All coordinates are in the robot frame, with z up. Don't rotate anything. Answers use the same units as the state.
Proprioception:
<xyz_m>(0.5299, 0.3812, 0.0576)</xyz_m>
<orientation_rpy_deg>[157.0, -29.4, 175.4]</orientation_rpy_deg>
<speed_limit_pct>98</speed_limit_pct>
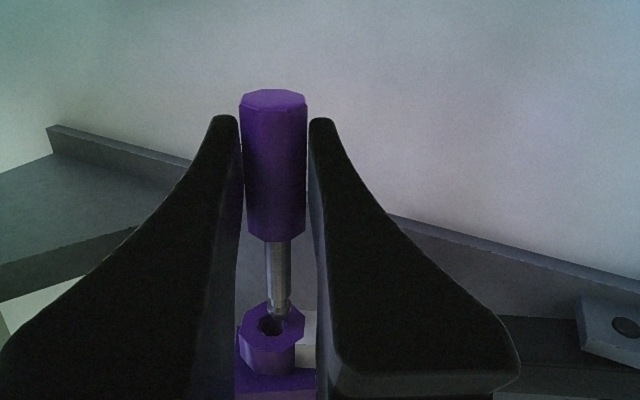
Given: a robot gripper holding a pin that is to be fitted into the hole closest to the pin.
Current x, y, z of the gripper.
(0.5299, 0.3812, 0.0576)

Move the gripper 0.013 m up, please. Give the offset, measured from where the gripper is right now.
(0.0000, 0.0000, 0.0130)
